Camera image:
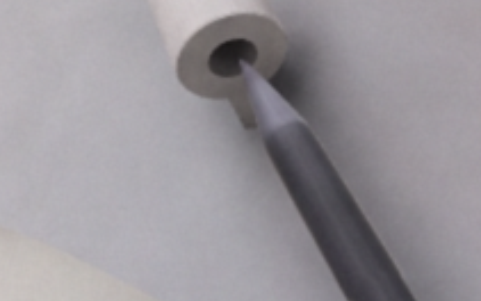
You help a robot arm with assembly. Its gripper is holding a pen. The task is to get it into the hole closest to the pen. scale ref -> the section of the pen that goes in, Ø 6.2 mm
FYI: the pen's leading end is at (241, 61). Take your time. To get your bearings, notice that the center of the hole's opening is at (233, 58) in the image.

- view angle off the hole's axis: 46 degrees
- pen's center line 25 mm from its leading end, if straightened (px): (285, 156)
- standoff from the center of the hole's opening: 0.9 mm
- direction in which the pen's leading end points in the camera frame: [-0.41, -0.61, 0.68]
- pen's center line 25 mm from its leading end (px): (288, 140)
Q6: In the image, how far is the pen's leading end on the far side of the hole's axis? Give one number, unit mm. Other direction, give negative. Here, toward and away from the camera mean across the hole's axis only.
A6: 0.7
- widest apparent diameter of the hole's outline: 52 px
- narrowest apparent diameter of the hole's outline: 36 px
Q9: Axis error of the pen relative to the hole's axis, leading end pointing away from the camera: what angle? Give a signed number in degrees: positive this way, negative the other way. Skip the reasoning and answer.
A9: 8
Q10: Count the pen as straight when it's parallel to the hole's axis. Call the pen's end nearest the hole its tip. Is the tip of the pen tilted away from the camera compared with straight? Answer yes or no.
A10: yes
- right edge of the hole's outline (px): (256, 47)
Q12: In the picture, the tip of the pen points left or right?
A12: left
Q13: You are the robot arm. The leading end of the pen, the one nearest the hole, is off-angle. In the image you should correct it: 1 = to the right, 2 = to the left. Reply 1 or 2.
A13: 1
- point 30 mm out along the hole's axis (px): (285, 174)
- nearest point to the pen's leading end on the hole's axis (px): (234, 61)
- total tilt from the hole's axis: 9 degrees
